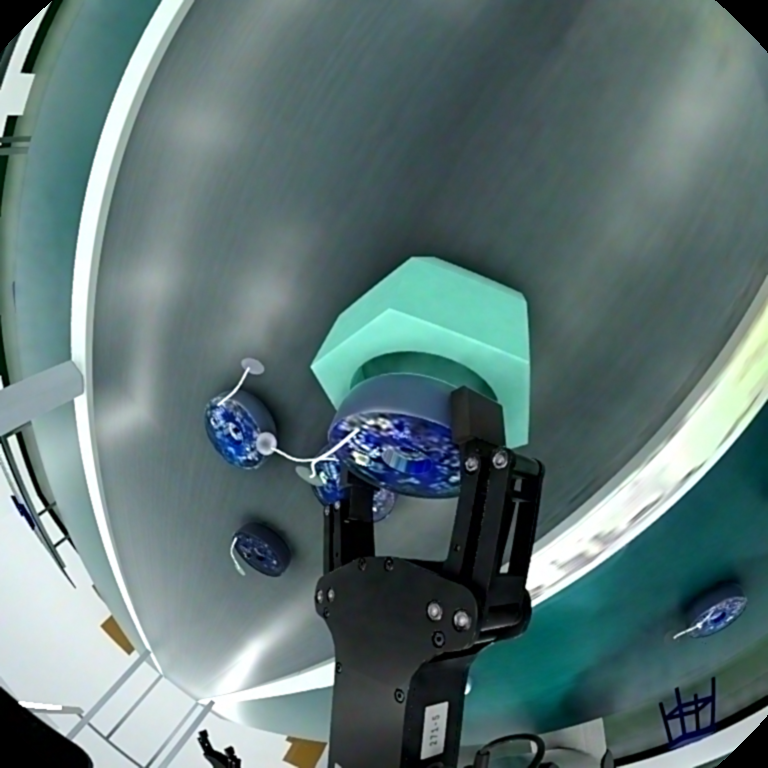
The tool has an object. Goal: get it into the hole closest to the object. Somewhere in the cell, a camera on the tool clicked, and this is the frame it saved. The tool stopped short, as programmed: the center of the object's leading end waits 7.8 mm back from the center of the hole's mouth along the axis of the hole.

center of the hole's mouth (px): [422, 407]
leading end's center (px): [417, 421]
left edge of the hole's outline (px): [349, 389]
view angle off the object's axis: 55°
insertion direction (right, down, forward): [0.26, -0.74, 0.62]
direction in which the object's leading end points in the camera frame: [0.27, -0.73, 0.63]
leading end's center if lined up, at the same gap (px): [419, 422]
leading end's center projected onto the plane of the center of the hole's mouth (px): [421, 407]
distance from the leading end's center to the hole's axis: 0.7 mm
